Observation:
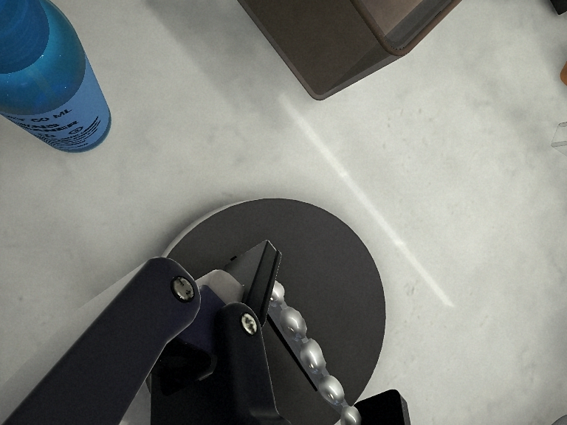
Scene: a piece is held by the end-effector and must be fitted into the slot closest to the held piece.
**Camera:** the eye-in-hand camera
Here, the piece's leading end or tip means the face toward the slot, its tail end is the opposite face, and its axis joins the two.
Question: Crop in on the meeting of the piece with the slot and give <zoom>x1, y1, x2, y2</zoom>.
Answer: <zoom>160, 195, 390, 425</zoom>
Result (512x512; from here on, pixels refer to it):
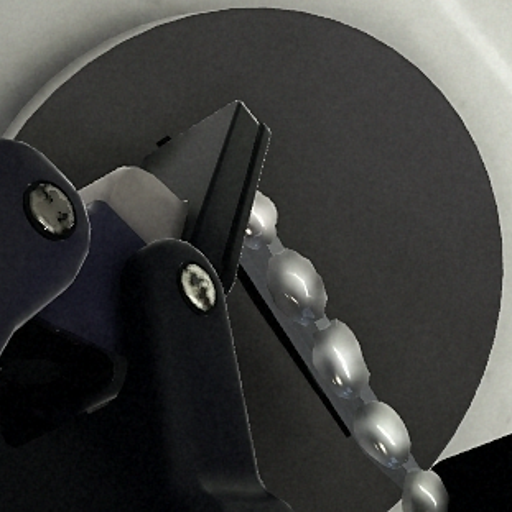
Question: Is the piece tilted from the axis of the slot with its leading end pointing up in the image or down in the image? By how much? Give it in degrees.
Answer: Down, 2°
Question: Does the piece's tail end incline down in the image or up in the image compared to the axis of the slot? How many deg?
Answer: Up, 2°
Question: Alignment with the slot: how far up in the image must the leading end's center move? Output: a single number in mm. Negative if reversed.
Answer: -1
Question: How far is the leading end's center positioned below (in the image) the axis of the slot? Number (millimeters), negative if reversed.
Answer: -1
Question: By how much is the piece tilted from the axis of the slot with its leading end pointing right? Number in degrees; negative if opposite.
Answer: -1
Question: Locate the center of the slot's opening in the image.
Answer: [259, 293]
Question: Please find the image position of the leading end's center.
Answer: [272, 302]
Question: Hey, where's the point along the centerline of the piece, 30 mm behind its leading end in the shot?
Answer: [334, 351]
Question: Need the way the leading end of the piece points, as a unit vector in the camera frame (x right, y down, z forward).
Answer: [-0.34, 0.03, 0.94]
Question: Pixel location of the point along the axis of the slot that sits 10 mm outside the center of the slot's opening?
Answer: [276, 308]
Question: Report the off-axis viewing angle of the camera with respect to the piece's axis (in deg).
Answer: 25°
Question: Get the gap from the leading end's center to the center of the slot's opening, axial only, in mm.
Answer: 8 mm
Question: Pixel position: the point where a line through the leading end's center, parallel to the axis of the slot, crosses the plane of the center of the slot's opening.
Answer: [259, 290]
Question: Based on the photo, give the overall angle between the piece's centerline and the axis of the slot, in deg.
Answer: 2°
